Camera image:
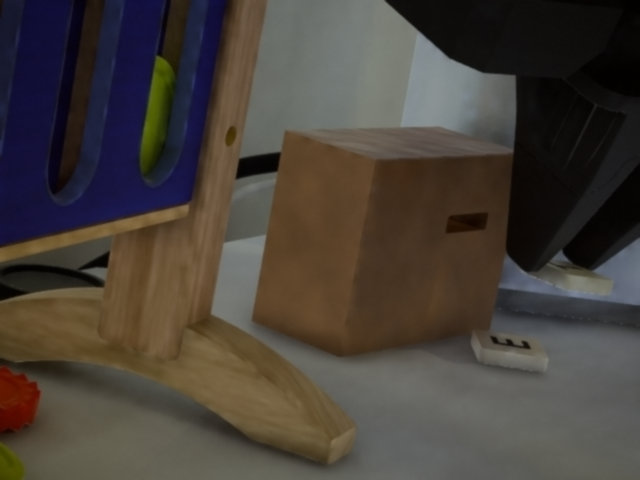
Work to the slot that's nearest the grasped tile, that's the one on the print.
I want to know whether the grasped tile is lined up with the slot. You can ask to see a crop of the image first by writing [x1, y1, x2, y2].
[360, 130, 640, 410]
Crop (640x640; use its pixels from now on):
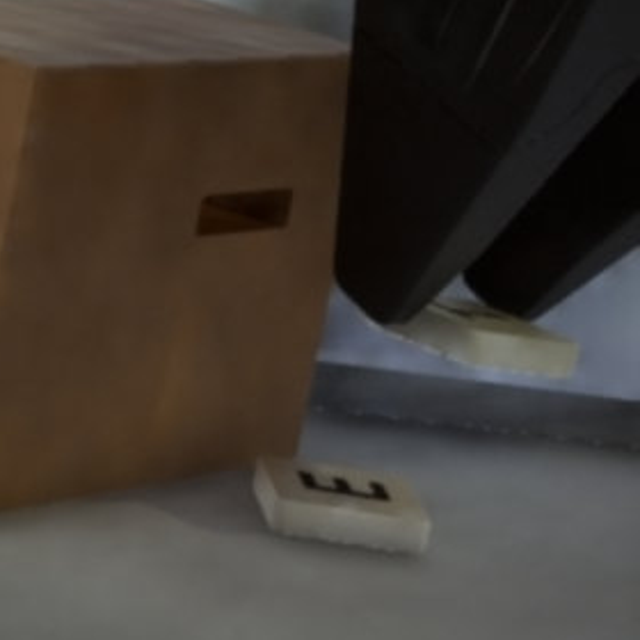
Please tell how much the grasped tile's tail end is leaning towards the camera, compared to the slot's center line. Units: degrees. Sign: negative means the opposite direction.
12
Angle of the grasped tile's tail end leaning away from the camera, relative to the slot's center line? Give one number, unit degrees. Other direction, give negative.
-12
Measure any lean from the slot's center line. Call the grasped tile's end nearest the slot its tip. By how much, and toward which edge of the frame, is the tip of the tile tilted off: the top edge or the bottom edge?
2° toward the top edge
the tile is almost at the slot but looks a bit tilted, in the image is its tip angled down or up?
its tip is angled up.
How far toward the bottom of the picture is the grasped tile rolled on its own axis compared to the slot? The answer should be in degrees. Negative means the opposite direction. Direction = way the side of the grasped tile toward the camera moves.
-6
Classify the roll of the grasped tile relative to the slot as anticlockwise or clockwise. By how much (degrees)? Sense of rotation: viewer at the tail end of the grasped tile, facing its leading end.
6° clockwise
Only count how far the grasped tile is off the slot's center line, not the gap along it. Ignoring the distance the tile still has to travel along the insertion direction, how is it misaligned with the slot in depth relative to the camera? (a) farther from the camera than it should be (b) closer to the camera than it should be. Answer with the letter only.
a
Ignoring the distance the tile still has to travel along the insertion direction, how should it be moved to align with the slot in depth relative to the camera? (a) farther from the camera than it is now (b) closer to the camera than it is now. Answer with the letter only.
b
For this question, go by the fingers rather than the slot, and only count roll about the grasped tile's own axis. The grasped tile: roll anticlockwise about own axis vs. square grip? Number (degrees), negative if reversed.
-7
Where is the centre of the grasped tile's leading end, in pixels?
[413, 308]
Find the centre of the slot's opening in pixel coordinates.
[245, 212]
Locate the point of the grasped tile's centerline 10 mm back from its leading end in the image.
[472, 332]
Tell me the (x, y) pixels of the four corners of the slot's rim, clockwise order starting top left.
[202, 195], [294, 187], [286, 227], [194, 237]
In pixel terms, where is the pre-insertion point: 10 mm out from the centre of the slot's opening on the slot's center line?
[311, 234]
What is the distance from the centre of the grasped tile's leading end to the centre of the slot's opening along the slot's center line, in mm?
25
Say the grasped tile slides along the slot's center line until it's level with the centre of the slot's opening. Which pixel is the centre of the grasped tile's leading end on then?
[247, 251]
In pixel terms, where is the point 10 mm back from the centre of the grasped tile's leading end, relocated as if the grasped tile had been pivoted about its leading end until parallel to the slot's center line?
[482, 332]
